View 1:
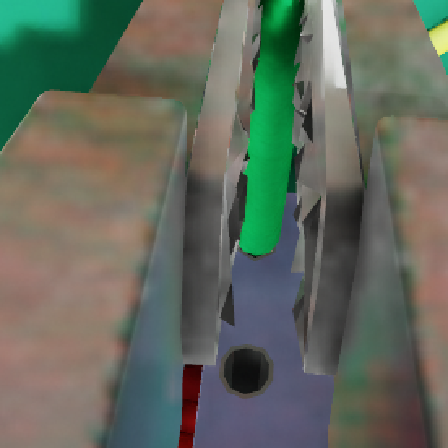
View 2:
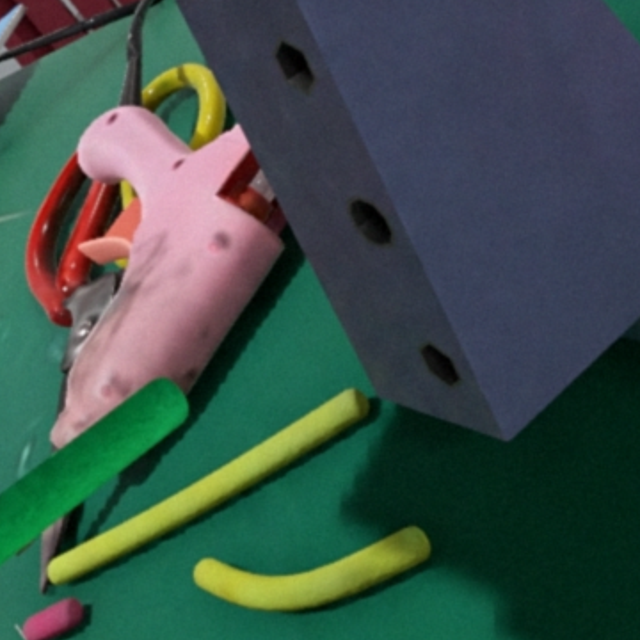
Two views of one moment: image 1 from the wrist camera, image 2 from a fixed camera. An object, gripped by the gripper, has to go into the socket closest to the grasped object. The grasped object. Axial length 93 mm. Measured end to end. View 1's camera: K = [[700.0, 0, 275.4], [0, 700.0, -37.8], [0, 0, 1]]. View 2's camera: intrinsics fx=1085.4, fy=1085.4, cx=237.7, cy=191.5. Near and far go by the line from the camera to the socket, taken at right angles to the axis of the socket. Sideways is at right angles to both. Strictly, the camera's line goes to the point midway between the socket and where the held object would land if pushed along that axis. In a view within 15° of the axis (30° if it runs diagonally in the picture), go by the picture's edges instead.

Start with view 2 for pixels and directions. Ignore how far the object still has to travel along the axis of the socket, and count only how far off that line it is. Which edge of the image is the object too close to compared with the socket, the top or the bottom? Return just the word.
bottom
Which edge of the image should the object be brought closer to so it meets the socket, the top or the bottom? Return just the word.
top
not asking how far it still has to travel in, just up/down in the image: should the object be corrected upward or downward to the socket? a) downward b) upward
b
